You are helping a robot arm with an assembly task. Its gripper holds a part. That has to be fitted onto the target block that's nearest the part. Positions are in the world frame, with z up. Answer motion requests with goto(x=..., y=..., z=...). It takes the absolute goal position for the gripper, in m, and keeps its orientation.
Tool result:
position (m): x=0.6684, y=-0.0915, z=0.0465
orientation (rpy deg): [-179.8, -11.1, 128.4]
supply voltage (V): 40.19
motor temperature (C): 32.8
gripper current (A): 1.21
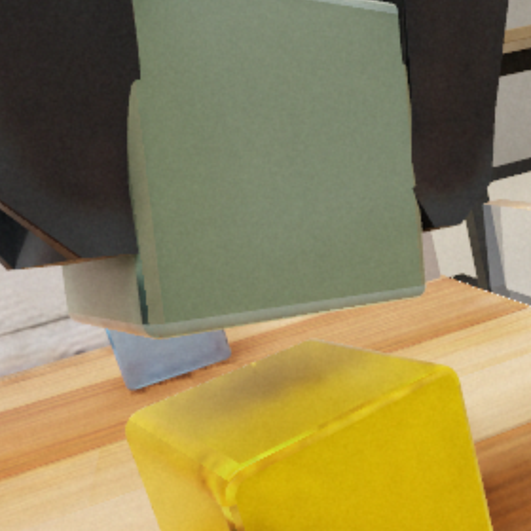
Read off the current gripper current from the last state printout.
1.21 A
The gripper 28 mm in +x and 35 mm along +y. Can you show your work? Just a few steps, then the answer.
Now at x=0.6684, y=-0.0915, z=0.0465
Move by x=0.0280, y=0.0350, z=0.0000
x: 0.6684 + 0.0280 = 0.6964
y: -0.0915 + 0.0350 = -0.0565
z: 0.0465 + 0.0000 = 0.0465
Answer: goto(x=0.6964, y=-0.0565, z=0.0465)
